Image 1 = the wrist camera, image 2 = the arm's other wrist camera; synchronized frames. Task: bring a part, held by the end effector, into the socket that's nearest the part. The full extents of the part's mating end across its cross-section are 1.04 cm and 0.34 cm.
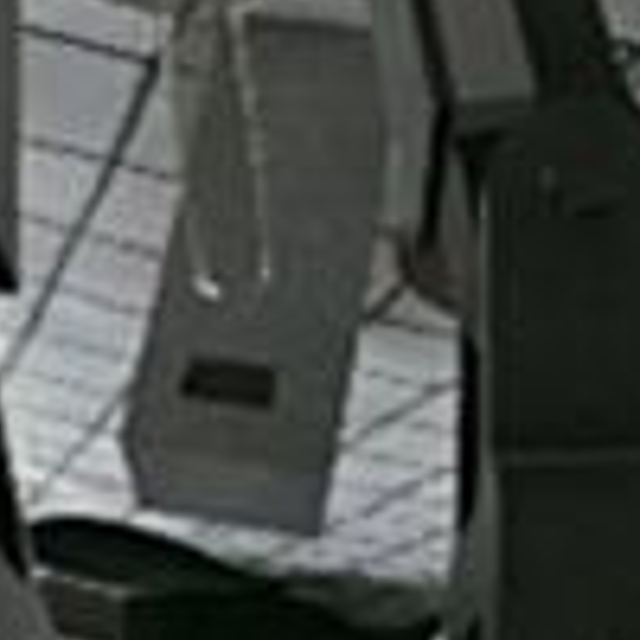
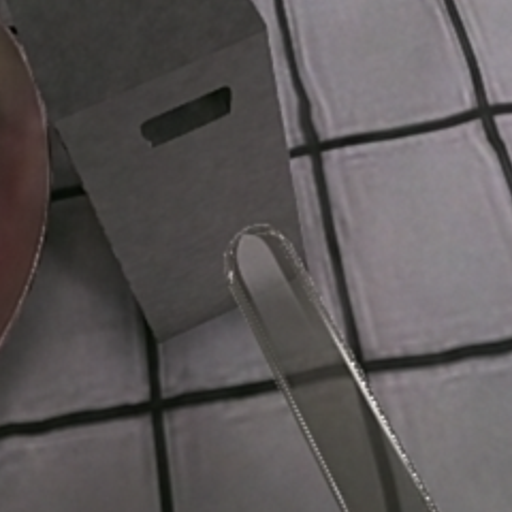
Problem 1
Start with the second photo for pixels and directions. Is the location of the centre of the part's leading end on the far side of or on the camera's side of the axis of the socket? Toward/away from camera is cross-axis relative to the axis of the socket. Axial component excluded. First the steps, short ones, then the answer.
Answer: The second photo: leading end at [244, 233], socket at [188, 117]
The first photo: leading end at [235, 287], socket at [229, 382]
Let g be the gap along the axis, d the offset away from the second photo's camera, and s the offset to the right in the second photo
s ≈ -0.1 mm
In the second photo it looks 18.3 mm out along the axis: 0.83 g + 0.55 d = 18.3
In the first photo it looks 13.9 mm out along the axis: 0.3 g + 0.94 d + 0.16 s = 13.9
Solving: g = 15.5 mm, d = 9.9 mm
Answer: Far side
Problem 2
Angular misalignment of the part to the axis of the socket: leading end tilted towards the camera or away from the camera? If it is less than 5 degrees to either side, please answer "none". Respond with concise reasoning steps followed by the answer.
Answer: If it were straight, the part would be seen about 63° from end-on
It's seen about 62° from end-on
Its back end leans 63 - 62 = 1° towards the camera, so its leading end points away from the camera
Answer: none
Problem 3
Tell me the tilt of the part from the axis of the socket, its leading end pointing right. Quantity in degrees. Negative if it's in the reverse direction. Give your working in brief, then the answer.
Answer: Leading end at [244, 233]
30 mm back along its center line: [348, 430]
If it were straight, that would be at [344, 434]
The difference has a component of 5.6 px right
At about 8.13 px/mm, that's 5.6 / 8.13 = 0.7 mm
Its back end leans asin(0.7 / 30) = 1° that way, so its leading end points left
Answer: -1
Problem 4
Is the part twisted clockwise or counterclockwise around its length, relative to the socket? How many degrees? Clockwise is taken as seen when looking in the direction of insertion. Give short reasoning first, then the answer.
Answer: Across its leading end, its midline runs from [223, 248] to [265, 218]
Matched to the socket, that would run from [221, 245] to [268, 222]
So it's rolled about 19° counterclockwise
Answer: 19 degrees counterclockwise
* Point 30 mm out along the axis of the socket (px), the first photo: [225, 317]
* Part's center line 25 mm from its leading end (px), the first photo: [227, 224]
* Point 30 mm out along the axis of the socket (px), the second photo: [276, 296]
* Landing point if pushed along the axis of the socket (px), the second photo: [203, 150]
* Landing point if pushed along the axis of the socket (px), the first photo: [236, 322]
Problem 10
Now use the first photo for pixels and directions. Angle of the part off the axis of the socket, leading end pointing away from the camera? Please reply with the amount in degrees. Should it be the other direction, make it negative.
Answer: 1
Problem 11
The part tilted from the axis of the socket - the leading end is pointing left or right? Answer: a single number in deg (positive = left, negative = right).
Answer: -1
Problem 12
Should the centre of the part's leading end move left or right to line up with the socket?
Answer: Left
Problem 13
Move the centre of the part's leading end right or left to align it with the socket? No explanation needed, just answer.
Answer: Left
